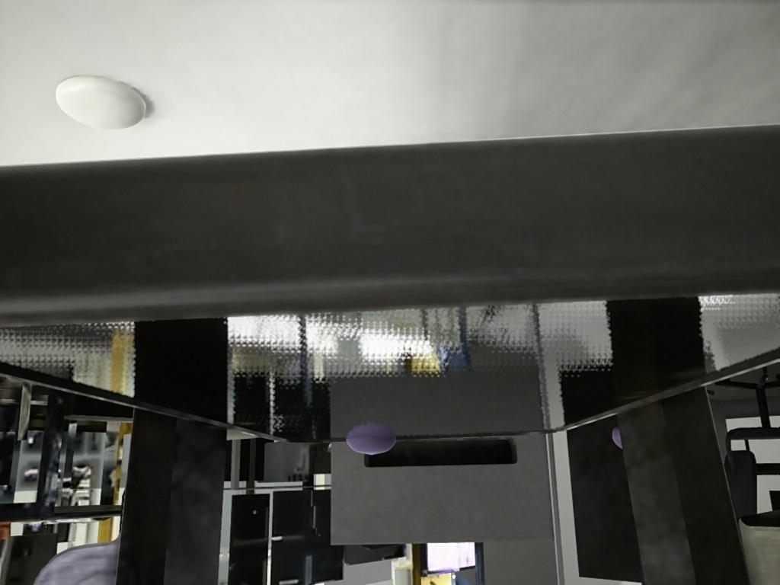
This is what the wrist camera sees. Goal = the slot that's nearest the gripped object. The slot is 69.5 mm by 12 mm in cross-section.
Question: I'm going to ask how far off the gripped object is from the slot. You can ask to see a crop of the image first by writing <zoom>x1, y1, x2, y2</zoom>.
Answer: <zoom>170, 145, 610, 585</zoom>
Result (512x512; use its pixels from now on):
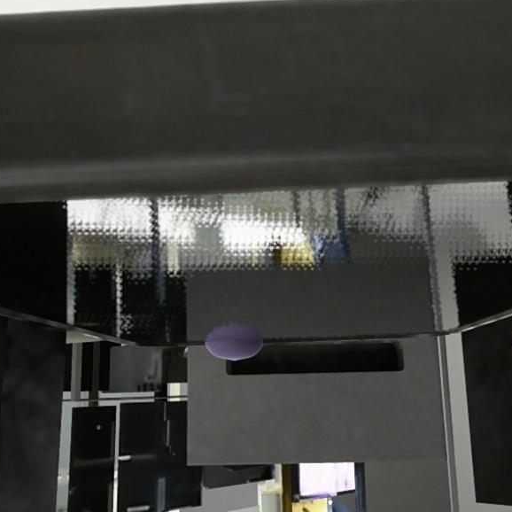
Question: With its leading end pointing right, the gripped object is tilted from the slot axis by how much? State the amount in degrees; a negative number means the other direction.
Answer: -1
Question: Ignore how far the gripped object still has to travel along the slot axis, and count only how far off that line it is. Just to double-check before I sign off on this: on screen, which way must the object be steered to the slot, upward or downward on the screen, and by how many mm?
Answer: Downward, 3.2 mm
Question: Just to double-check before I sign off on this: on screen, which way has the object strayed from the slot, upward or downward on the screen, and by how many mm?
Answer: Upward, 3.2 mm
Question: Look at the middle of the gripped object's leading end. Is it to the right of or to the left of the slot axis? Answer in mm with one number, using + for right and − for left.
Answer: -5.9
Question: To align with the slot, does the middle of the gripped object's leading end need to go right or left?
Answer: right
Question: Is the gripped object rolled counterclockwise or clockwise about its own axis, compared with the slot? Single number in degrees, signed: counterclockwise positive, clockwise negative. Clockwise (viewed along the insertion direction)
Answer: +1
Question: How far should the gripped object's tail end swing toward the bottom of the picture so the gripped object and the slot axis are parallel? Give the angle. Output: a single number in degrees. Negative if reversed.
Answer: 0
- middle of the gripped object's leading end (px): [290, 319]
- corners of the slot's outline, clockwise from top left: [225, 344], [402, 339], [404, 371], [225, 375]
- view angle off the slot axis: 2°
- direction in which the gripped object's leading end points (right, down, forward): [0.05, 0.27, 0.96]
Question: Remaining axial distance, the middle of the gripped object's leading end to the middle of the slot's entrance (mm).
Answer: Unclear from nearly end-on: roughly 119 to 152 mm. A look from the side would help.
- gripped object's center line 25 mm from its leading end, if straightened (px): [287, 309]
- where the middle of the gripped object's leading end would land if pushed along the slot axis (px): [298, 349]
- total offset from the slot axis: 6.7 mm
